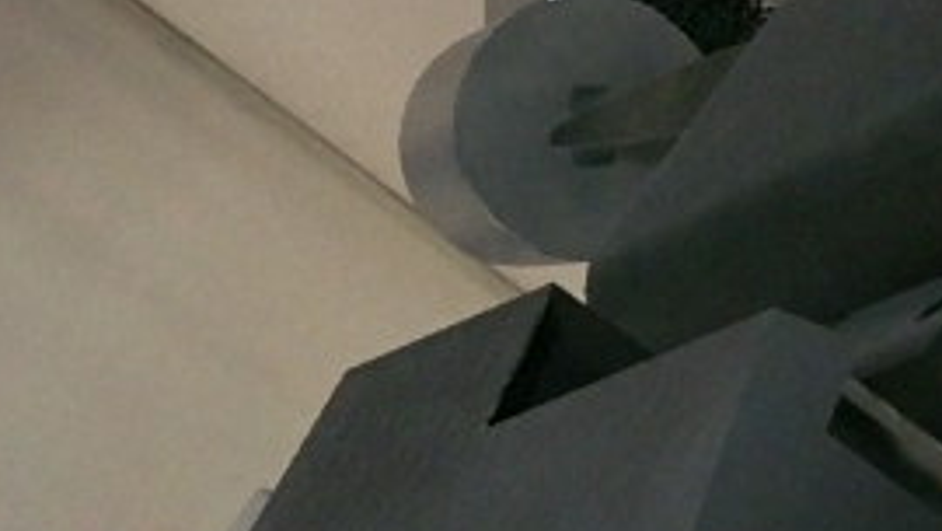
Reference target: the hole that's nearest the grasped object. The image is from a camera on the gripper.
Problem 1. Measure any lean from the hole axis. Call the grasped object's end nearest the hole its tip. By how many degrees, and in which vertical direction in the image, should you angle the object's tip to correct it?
5° up

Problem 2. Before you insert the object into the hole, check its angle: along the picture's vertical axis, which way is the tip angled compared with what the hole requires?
Down

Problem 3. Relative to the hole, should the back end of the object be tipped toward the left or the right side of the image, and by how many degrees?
Toward the left side, 15 degrees

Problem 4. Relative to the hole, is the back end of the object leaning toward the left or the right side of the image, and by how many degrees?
Toward the right side, 15 degrees

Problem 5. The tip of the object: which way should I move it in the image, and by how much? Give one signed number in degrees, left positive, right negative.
-15°

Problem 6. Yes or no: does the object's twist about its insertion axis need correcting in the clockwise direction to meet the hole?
No

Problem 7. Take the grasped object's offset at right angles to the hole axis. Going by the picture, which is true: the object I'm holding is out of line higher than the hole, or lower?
lower

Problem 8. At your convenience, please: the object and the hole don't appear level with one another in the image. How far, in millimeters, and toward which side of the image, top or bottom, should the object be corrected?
Toward the top, 1.6 mm

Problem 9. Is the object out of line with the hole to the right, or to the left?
left
